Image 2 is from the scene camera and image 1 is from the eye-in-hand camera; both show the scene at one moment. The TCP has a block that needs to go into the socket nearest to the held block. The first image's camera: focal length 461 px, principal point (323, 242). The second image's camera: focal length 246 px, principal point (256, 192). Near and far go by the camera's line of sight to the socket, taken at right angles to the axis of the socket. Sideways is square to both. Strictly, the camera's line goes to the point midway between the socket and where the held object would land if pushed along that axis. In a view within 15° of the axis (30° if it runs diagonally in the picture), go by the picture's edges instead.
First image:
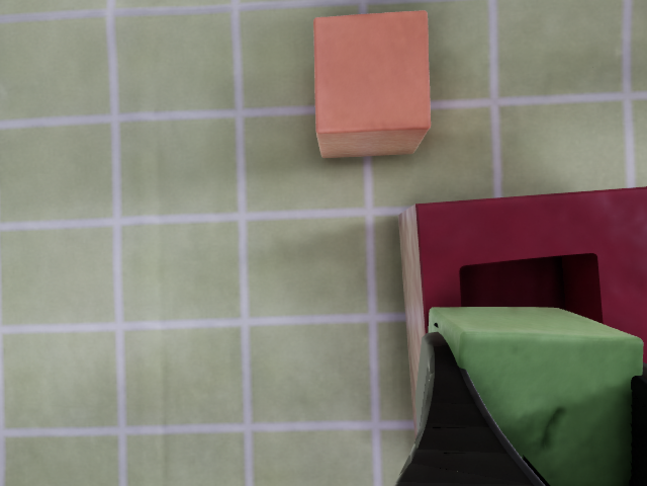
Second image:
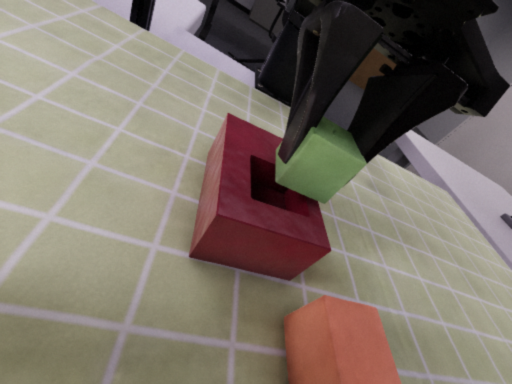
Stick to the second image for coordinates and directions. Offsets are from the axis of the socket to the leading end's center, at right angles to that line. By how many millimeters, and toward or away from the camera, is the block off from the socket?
15.7 mm away from the camera.
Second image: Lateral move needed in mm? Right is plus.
-5.7 mm
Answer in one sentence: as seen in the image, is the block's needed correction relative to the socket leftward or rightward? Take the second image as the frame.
Its needed correction is leftward.
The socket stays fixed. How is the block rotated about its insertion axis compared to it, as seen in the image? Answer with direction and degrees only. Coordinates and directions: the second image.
clockwise 6 degrees
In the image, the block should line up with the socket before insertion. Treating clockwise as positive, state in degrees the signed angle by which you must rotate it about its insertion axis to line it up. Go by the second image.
-6°
